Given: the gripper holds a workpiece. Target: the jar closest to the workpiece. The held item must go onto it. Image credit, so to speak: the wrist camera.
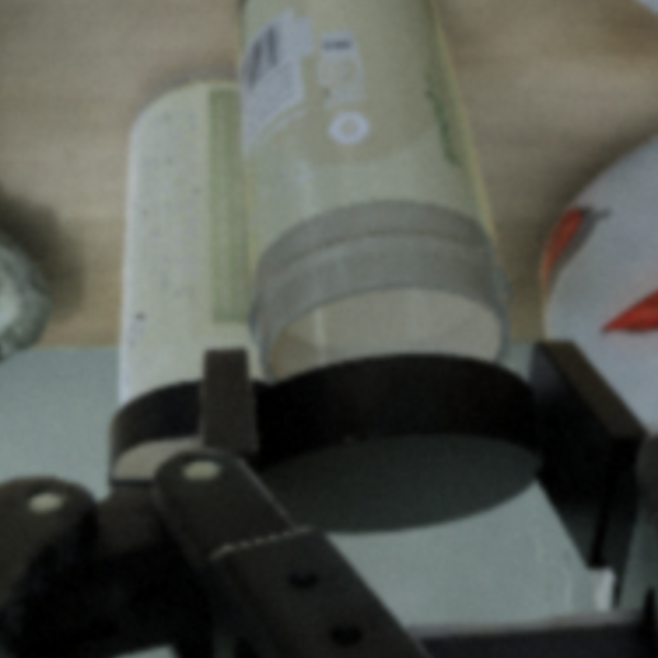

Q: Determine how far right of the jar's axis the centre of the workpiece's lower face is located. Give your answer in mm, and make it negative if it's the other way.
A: -1.9
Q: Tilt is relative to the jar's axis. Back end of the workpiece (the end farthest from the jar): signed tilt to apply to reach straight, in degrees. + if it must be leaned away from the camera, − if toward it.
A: -5.1°
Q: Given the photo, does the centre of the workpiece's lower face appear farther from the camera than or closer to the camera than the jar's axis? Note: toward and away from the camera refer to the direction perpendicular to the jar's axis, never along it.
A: Closer
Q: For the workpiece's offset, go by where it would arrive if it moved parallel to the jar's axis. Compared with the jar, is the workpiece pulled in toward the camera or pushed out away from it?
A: Pulled in
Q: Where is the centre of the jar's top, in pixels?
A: (387, 357)
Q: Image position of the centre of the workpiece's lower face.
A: (383, 420)
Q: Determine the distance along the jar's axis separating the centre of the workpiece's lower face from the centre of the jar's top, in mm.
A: 14.7 mm
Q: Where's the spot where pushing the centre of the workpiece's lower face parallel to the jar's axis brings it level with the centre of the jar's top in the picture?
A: (375, 347)
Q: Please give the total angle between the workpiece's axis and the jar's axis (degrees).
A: 5.1°
